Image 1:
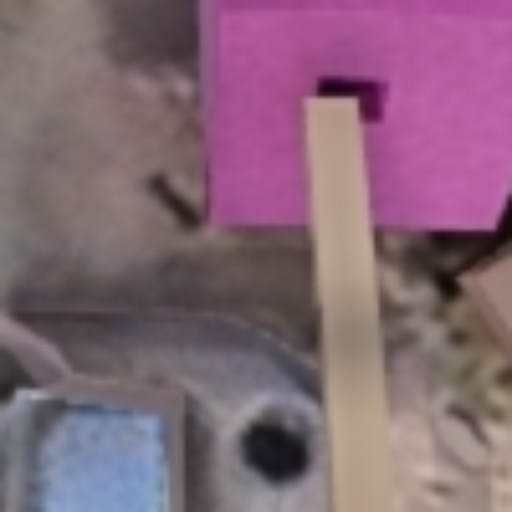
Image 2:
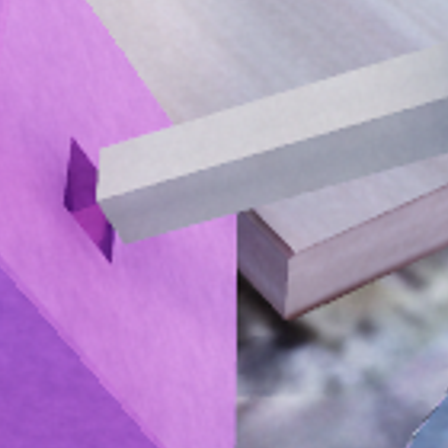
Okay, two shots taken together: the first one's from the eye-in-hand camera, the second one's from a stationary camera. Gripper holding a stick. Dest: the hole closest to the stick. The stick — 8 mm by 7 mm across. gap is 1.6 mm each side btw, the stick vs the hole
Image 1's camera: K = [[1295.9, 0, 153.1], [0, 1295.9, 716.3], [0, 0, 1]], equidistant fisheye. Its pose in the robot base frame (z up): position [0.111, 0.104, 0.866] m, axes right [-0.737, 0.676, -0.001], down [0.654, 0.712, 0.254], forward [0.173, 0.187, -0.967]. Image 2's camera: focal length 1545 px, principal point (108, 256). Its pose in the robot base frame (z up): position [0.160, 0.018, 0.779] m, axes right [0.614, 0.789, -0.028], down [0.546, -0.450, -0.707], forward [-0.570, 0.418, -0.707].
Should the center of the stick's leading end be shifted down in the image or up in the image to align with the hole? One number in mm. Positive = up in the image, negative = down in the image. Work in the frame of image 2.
0.5
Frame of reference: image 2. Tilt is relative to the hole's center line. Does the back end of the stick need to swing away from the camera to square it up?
No
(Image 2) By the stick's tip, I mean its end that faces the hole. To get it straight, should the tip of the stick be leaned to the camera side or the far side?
Lean it 4° to the far side.
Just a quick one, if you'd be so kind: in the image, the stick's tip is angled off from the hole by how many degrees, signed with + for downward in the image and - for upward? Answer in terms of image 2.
-4°
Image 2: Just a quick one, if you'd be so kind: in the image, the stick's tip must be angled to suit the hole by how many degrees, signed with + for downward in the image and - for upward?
+4°
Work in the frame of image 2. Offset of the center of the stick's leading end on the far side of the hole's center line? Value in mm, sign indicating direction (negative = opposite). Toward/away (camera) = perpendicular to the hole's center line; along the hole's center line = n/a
-5.0
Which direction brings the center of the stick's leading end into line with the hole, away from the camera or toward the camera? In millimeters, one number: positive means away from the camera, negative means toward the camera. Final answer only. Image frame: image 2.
5.0
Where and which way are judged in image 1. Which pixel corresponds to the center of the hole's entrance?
(351, 100)
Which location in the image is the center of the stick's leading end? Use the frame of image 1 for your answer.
(328, 109)
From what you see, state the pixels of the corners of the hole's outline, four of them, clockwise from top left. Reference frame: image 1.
(318, 78), (391, 80), (382, 121), (312, 119)
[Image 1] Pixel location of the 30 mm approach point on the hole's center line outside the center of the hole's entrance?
(369, 253)
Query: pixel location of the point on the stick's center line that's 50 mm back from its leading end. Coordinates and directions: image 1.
(354, 407)
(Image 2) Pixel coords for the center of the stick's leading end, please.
(112, 196)
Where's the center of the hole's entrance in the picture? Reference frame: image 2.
(91, 200)
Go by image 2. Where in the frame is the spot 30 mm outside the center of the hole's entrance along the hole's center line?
(341, 103)
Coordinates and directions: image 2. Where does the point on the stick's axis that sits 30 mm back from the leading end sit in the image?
(385, 115)
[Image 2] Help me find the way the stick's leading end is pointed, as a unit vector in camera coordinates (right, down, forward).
[-0.91, 0.26, 0.33]
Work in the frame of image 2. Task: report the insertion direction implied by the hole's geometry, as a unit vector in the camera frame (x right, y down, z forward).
[-0.86, 0.32, 0.40]
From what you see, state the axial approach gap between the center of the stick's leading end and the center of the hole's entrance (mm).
4.5 mm
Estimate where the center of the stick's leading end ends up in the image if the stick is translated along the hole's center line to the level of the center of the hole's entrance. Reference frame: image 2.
(76, 210)
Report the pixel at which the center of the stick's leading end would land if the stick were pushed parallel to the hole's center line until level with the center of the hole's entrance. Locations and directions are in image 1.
(326, 88)
